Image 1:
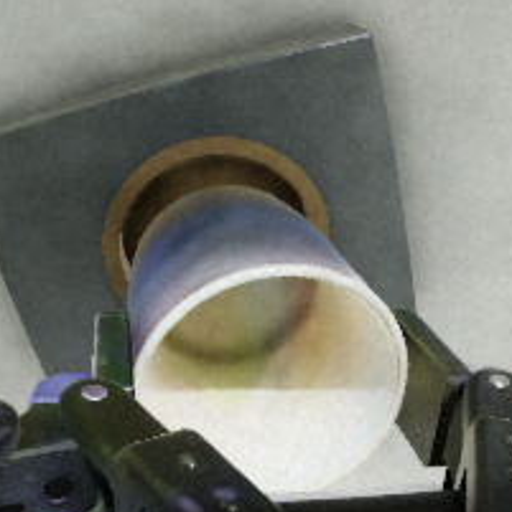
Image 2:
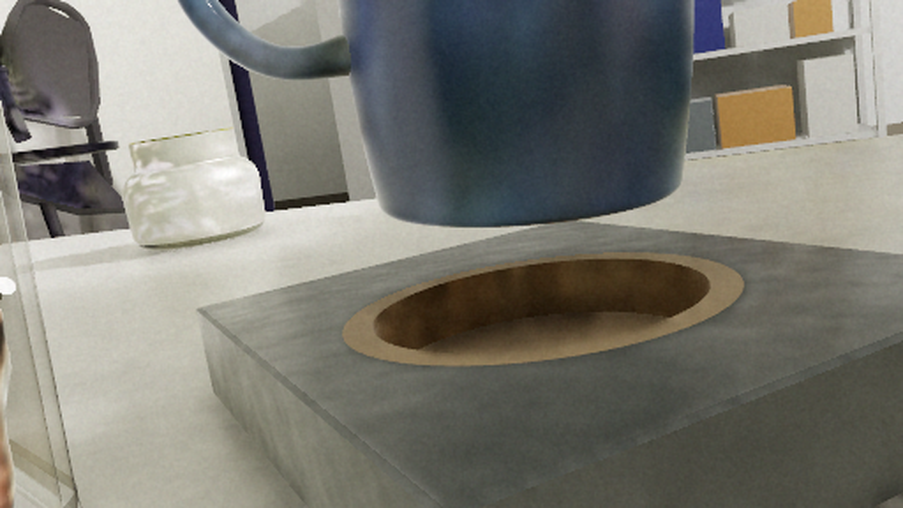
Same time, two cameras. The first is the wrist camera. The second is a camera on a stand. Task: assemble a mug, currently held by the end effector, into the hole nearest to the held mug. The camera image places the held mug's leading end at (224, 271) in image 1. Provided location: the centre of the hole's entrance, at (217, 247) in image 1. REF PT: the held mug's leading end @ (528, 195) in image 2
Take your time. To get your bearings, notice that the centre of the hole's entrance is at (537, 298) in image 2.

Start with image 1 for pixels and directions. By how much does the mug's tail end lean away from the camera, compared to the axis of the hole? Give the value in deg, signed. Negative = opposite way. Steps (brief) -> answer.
If it were straight, the mug would be seen about 27° from end-on
It's seen about 26° from end-on
Its tail end leans 27 - 26 = 1° towards the camera, so its leading end points away from the camera
So: -1

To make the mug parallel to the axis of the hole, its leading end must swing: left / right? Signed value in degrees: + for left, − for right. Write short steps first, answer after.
Leading end at (224, 271)
50 mm back along its center line: (258, 360)
If it were straight, that would be at (243, 368)
The difference has a component of 16.5 px right
At about 4.31 px/mm, that's 16.5 / 4.31 = 3.8 mm
Its tail end leans asin(3.8 / 50) = 4° that way, so its leading end points left
So: -4

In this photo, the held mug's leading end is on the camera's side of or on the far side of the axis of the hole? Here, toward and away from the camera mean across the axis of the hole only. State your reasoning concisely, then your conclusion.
Image 1: leading end at (224, 271), hole at (217, 247)
Image 2: leading end at (528, 195), hole at (537, 298)
Let g be the gap along the axis, d the offset away from image 1's camera, and s the offset to the right in image 1
s ≈ 0.5 mm
In image 1 it looks 7.4 mm out along the axis: 0.42 g + 0.91 d = 7.4
In image 2 it looks 18.6 mm out along the axis: 0.97 g - 0.11 d - 0.22 s = 18.6
Solving: g = 19.2 mm, d = -0.7 mm
So: Camera's side
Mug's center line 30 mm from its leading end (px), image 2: (515, 24)
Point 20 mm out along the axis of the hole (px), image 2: (522, 191)
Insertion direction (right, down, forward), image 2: [0.15, 0.97, 0.18]
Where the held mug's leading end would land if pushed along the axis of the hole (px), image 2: (542, 297)
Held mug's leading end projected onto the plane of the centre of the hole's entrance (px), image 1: (218, 244)

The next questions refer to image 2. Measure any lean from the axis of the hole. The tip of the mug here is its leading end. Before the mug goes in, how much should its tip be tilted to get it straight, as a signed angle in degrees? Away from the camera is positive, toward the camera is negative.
-3°

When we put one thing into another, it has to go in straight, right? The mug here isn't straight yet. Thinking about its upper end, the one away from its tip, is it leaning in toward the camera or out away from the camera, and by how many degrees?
In toward the camera, 3 degrees.
